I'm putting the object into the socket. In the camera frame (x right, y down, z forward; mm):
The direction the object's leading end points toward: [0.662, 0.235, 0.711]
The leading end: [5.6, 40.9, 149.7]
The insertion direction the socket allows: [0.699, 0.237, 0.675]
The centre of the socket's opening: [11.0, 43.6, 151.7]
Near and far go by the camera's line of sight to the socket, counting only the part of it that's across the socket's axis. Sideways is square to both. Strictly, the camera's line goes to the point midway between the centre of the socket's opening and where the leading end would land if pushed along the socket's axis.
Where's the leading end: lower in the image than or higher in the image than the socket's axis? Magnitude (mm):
1.8 mm higher

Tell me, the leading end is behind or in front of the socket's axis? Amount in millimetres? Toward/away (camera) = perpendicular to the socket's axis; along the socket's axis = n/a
2.1 mm behind

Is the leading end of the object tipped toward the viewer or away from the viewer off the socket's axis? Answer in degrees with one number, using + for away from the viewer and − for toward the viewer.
3

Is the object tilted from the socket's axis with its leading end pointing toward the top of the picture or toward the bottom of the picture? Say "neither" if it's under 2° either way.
neither
